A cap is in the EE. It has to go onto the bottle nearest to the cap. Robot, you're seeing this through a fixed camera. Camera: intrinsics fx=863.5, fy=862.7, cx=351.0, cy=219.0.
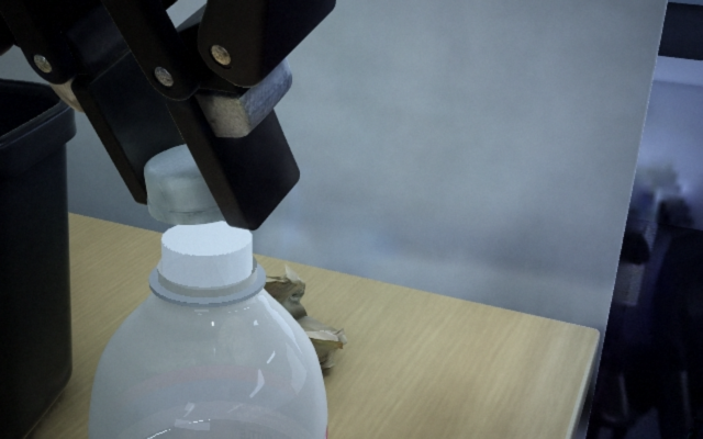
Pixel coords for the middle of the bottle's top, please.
(207, 236)
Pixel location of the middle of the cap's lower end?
(207, 201)
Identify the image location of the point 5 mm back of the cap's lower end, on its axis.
(203, 182)
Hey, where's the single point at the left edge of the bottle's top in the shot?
(161, 237)
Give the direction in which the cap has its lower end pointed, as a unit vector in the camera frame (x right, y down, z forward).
[0.09, 0.91, 0.41]
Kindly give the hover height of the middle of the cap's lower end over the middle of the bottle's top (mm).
8.7 mm
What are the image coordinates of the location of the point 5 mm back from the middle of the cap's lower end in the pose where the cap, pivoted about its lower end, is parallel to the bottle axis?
(206, 182)
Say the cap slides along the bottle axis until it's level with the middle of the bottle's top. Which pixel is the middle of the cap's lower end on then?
(207, 233)
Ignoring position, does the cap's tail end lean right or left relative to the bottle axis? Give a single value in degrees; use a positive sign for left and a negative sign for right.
8
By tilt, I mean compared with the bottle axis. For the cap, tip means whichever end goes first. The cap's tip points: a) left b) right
b
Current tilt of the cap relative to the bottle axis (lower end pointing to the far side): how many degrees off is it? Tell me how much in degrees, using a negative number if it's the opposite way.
0
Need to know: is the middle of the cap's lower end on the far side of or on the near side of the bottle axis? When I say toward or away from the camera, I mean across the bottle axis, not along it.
Far side
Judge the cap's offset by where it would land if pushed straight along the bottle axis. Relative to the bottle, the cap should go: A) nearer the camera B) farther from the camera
A
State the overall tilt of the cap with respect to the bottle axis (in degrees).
8°
